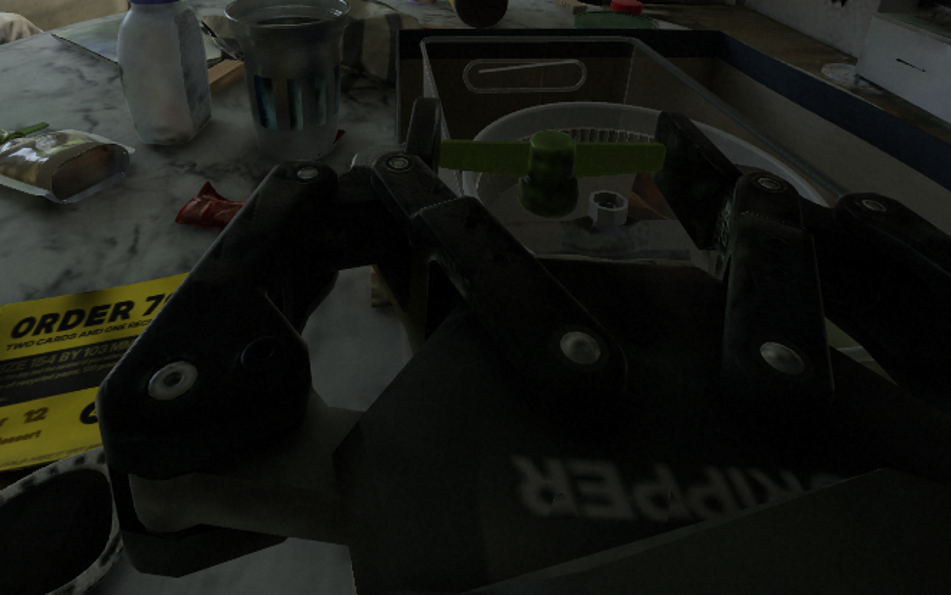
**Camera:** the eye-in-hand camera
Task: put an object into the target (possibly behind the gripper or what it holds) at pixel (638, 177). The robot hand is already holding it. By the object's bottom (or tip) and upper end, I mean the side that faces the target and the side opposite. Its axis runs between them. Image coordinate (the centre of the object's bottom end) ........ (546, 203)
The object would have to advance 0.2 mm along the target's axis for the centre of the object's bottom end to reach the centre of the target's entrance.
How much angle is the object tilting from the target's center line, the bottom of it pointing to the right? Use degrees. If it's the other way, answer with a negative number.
1
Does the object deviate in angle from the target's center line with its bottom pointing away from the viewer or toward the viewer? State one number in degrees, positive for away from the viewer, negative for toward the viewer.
2
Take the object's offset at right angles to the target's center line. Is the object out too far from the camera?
No
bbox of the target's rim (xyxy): [471, 104, 835, 309]
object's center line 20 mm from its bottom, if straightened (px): (554, 144)
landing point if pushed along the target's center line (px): (546, 203)
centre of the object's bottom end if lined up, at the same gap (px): (638, 176)
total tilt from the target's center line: 2 deg
